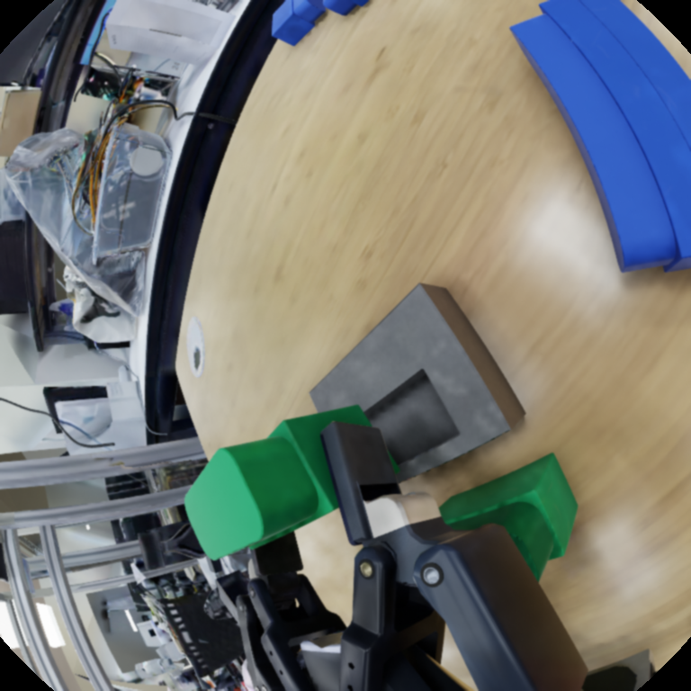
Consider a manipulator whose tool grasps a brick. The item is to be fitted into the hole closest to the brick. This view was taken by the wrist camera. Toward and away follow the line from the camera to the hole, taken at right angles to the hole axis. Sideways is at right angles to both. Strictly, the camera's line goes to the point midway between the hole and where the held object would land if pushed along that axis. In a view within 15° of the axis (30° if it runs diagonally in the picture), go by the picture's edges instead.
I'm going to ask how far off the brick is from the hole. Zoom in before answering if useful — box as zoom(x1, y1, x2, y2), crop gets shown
zoom(120, 180, 520, 580)
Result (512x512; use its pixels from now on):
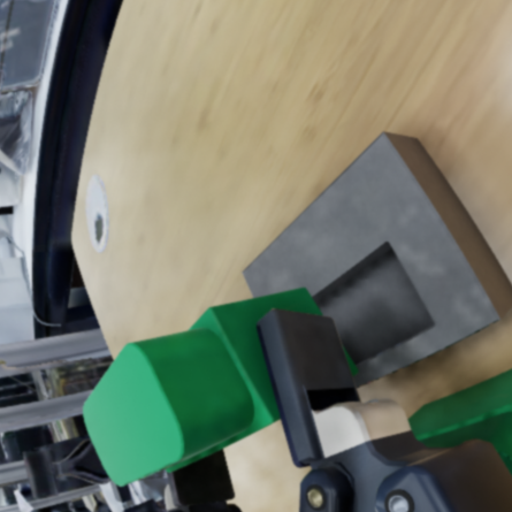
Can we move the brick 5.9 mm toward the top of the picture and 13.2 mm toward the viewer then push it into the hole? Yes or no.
No. Tilt the brick's tail end 7.8° away from the viewer, pivoting on its leading end. Roll it 6.1° clockwise, as seen from its tail end. Then make that move, and push it straight in.
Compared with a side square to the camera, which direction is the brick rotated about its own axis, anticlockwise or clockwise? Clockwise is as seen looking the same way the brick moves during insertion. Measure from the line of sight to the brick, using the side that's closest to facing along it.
Anticlockwise
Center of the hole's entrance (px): (348, 322)
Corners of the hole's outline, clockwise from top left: (283, 317), (387, 240), (436, 325), (316, 384)
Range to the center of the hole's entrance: 15.2 cm
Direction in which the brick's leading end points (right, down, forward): [0.63, 0.01, 0.78]
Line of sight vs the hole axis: 41.4°
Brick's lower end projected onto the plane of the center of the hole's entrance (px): (332, 345)
